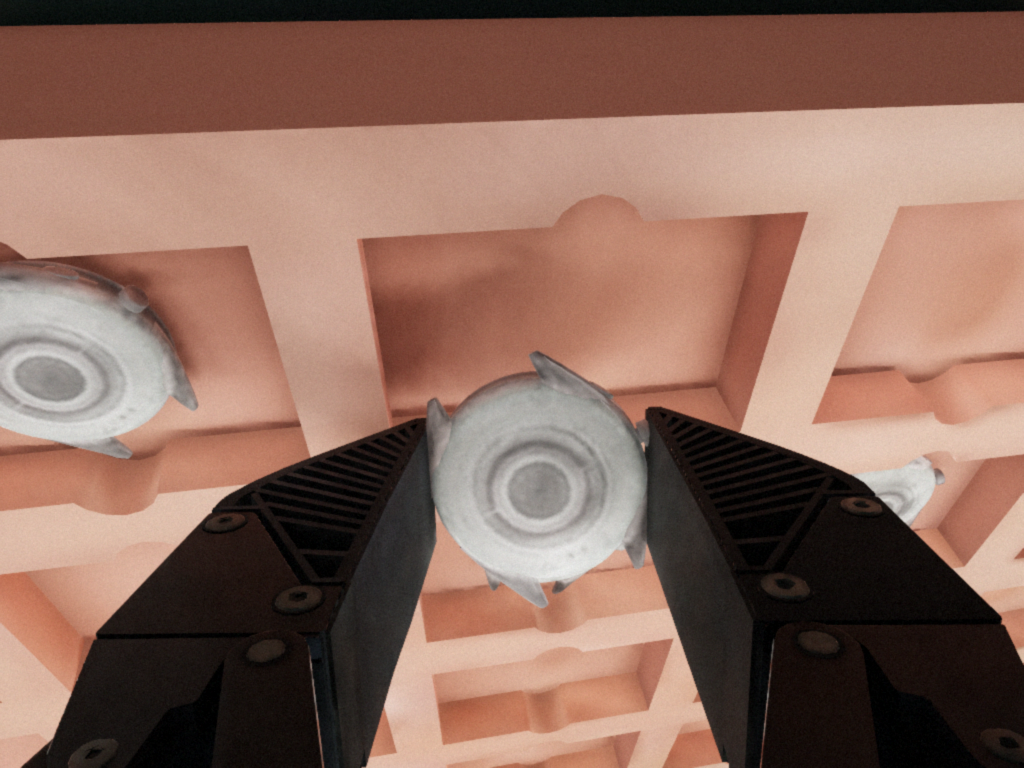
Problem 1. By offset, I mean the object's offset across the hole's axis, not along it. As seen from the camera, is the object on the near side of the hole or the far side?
far
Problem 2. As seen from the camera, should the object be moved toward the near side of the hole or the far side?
near
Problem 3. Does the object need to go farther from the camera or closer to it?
Closer to the camera, by 11.4 mm.
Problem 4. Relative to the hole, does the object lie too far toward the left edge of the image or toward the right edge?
It lies too far toward the left edge.
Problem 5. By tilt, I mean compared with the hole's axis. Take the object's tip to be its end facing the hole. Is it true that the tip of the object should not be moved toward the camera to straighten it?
No
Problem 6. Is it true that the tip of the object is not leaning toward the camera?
Yes
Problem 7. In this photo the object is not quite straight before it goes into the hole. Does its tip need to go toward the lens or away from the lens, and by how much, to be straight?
Toward the lens, 29°
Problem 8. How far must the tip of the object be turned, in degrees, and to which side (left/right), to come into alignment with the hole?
4 degrees, left
